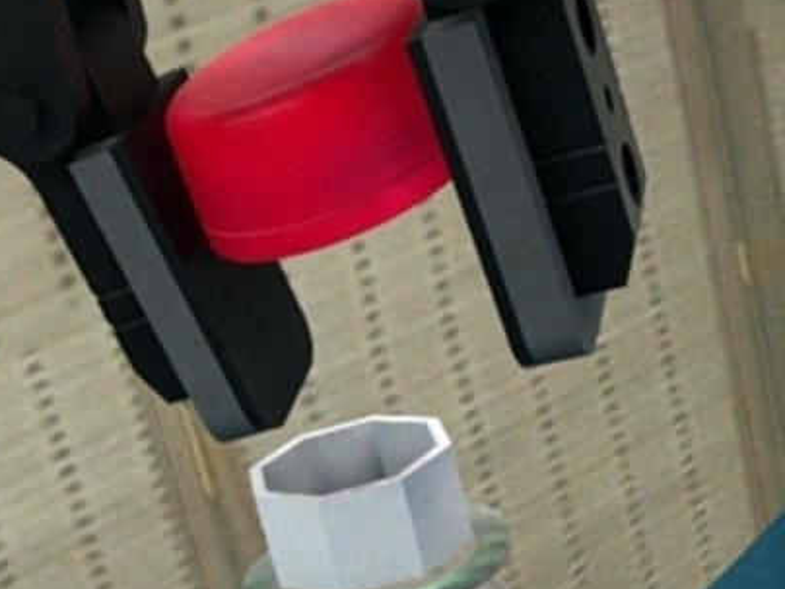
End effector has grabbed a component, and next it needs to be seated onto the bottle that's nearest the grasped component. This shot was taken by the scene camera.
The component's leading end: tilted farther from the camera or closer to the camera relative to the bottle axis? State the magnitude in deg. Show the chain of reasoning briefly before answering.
If it were straight, the component would be seen about 78° from end-on
It's seen about 71° from end-on
Its rear end leans 78 - 71 = 7° closer to the camera, so its leading end points farther from the camera
Answer: Farther, 7 degrees

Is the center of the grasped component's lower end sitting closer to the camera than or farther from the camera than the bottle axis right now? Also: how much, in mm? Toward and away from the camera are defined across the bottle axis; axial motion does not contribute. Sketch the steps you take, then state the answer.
Leading end at (345, 186), bottle at (347, 456)
Gap along the axis ≈ 34.1 mm
Pushed straight on, it lands at (417, 476)
Its miss has a component of 36.8 px closer to the camera
Scale that way ≈ 3.09 px/mm
Offset = 36.8 / 3.09 = 11.9 mm
Answer: Closer, 11.9 mm

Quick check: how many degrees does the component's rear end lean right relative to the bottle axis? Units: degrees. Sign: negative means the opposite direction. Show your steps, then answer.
Leading end at (345, 186)
10 mm back along its center line: (310, 102)
If it were straight, that would be at (322, 94)
The difference has a component of 14.4 px left
At about 9.84 px/mm, that's 14.4 / 9.84 = 1.5 mm
Its rear end leans asin(1.5 / 10) = 9° that way, so its leading end points right
Answer: -9

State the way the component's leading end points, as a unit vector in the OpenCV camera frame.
[0.44, 0.80, 0.40]

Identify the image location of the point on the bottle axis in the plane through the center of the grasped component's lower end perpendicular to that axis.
(275, 183)
